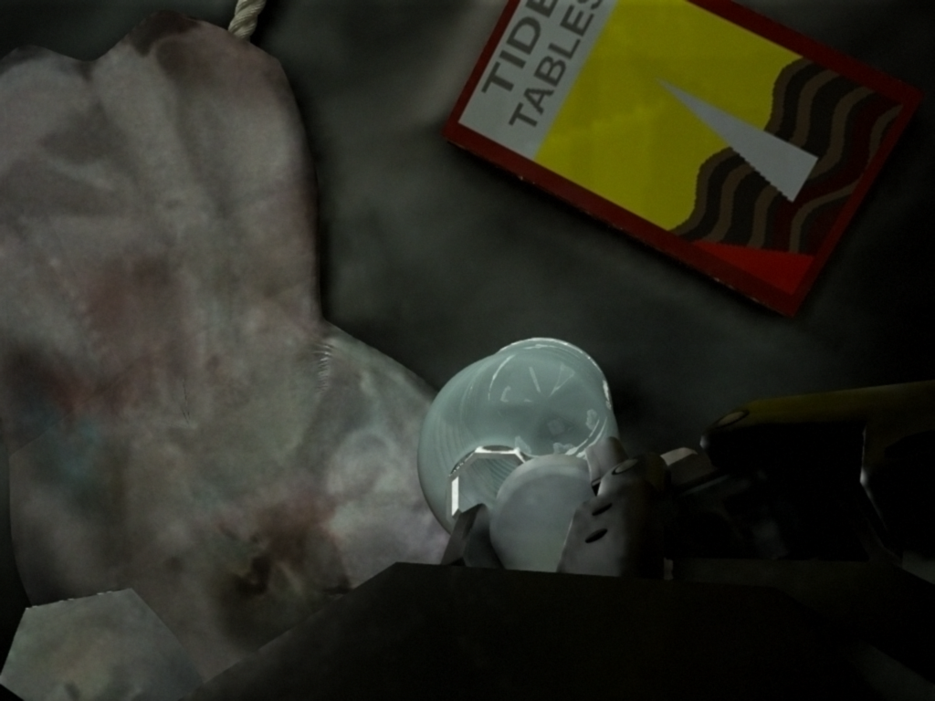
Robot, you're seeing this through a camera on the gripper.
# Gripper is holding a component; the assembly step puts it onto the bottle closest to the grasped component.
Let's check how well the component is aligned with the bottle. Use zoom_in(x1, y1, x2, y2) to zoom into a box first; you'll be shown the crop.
zoom_in(400, 270, 790, 660)
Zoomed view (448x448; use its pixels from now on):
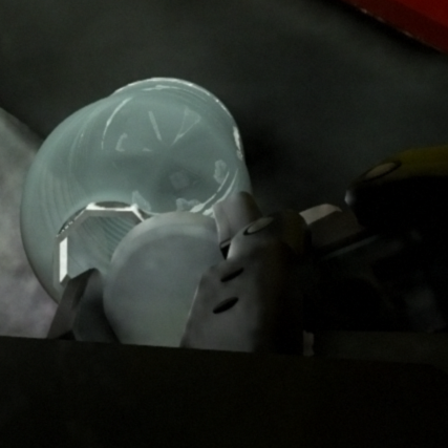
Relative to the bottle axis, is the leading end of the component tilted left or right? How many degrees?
left, 2°
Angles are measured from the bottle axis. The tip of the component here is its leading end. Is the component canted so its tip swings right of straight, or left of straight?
Left
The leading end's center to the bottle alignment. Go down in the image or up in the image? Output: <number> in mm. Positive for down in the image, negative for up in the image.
-2.1
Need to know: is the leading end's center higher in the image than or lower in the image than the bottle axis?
lower
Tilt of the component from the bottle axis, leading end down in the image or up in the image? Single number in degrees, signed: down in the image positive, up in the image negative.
-3
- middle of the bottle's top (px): (108, 265)
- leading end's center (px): (182, 284)
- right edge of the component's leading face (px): (258, 286)
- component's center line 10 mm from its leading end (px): (182, 300)
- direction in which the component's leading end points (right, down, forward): [0.12, -0.09, 0.99]
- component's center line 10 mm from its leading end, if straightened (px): (180, 298)
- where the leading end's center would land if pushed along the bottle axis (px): (183, 279)
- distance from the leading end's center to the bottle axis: 15.2 mm
